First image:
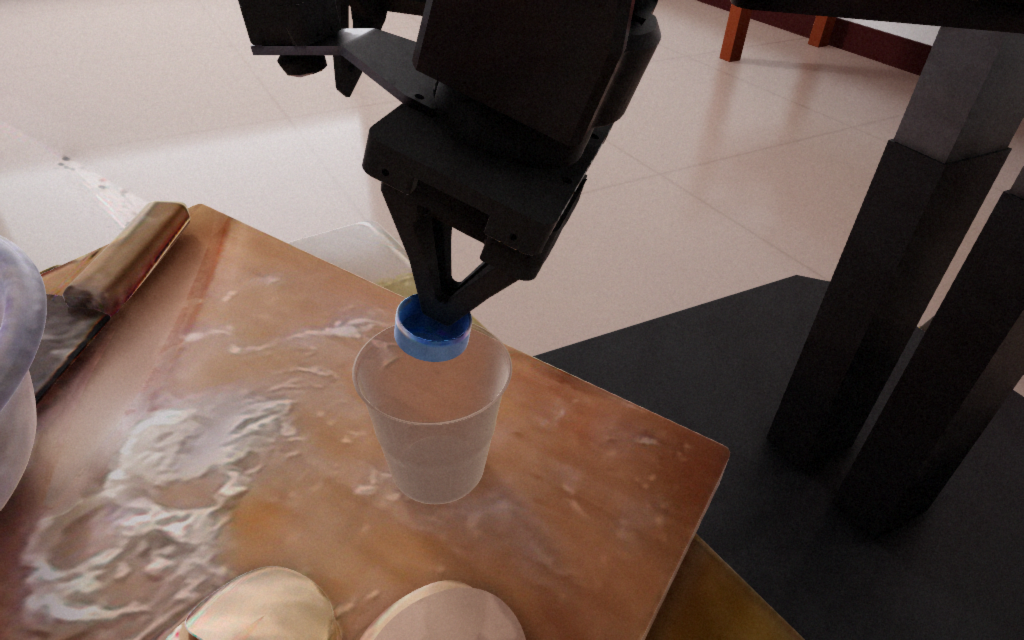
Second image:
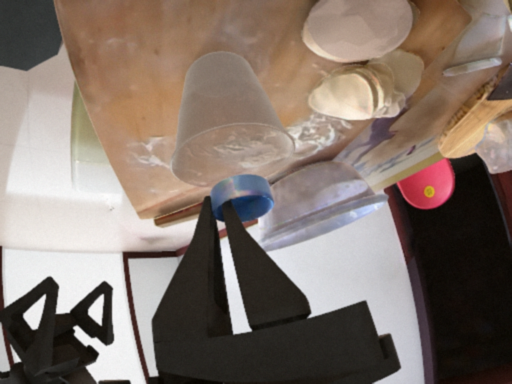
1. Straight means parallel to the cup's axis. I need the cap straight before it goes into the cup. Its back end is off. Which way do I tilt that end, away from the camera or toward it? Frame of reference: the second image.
Away from the camera.
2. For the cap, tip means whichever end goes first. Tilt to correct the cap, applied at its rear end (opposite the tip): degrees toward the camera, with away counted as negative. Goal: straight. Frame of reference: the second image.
-9.0°
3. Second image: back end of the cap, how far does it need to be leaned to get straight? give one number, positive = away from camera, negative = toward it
+9.0°
